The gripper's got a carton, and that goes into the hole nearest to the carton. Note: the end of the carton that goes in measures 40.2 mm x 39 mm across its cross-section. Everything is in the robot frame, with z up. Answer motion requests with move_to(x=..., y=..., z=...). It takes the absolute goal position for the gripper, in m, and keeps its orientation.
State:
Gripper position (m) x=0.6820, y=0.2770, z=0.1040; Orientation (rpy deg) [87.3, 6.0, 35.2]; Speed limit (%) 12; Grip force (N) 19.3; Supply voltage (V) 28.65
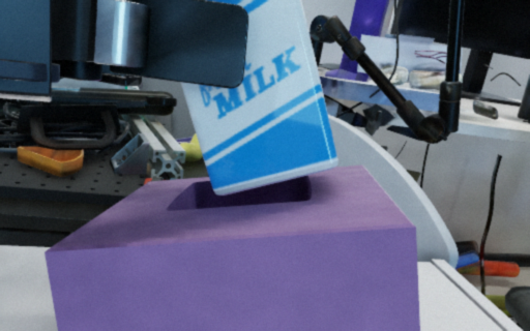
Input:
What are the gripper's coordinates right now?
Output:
x=0.6820, y=0.2770, z=0.1040
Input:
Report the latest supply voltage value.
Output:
28.65 V
